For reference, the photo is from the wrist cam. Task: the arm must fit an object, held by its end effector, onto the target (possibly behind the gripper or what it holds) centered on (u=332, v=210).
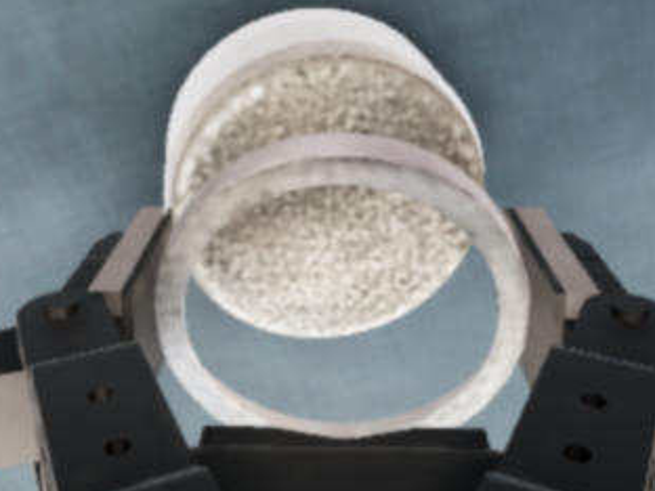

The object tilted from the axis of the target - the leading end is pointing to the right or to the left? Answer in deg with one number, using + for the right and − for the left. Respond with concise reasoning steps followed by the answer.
Leading end at (340, 292)
10 mm back along its center line: (340, 330)
If it were straight, that would be at (350, 328)
The difference has a component of 10.2 px to the left
At about 6.14 px/mm, that's 10.2 / 6.14 = 1.7 mm
Its tail end leans asin(1.7 / 10) = 10° that way, so its leading end points to the right
Answer: 10
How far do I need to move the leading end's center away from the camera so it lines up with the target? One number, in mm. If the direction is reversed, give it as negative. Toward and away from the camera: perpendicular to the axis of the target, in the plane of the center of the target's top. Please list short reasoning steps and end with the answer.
Leading end at (340, 292), target at (332, 210)
Gap along the axis ≈ 6.6 mm
Pushed straight on, it lands at (333, 271)
Its miss has a component of 58.7 px further from the camera
Scale that way ≈ 4.77 px/mm
Offset = 58.7 / 4.77 = 12.3 mm
Answer: -12.3
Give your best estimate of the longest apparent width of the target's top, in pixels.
319 px
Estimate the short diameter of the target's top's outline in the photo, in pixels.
277 px
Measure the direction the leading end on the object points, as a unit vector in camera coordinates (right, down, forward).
[0.03, -0.41, 0.91]
